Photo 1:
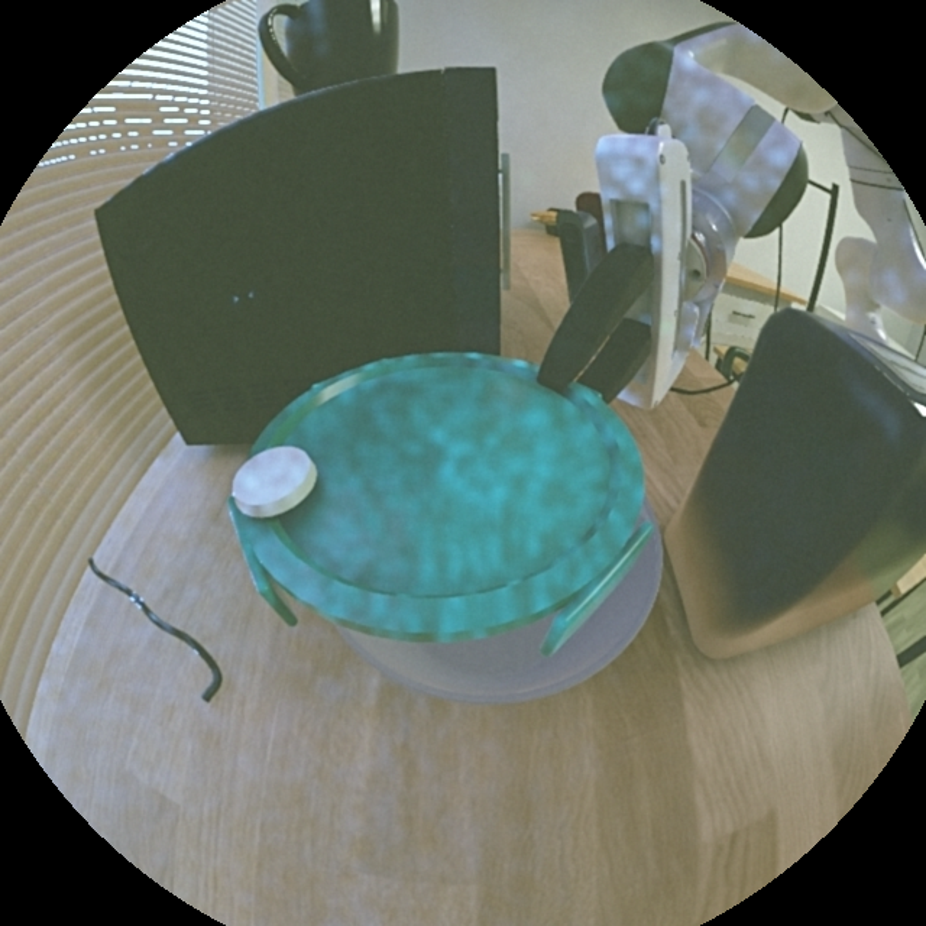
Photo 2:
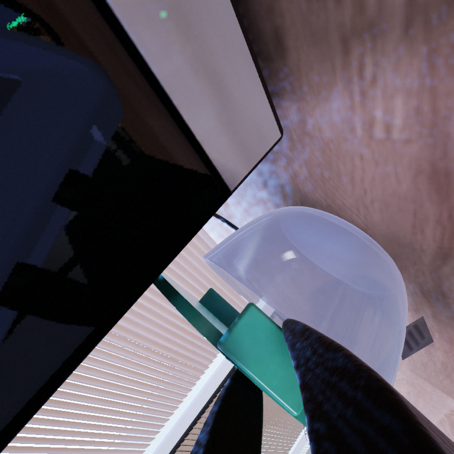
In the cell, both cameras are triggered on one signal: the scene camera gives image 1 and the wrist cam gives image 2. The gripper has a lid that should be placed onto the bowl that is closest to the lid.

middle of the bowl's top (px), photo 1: [489, 517]
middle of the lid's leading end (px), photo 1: [440, 483]
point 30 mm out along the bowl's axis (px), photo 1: [490, 460]
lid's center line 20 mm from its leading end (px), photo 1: [438, 442]
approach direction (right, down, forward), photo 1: [0.04, 0.73, 0.68]
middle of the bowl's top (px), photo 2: [278, 323]
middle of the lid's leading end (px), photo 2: [246, 311]
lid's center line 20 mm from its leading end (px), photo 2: [227, 335]
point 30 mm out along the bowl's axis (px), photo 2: [251, 360]
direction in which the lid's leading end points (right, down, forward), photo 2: [0.65, -0.72, 0.26]
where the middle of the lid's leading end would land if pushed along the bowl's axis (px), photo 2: [253, 302]
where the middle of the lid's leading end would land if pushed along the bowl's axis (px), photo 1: [442, 497]

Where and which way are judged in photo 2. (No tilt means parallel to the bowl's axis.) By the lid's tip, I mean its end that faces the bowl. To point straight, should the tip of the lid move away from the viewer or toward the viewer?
toward

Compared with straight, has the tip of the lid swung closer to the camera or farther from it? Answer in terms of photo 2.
farther

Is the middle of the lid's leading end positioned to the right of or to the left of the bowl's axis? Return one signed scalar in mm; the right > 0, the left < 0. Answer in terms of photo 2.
-22

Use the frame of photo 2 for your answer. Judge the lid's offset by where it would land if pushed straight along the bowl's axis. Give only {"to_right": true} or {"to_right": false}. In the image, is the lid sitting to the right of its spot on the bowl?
{"to_right": false}
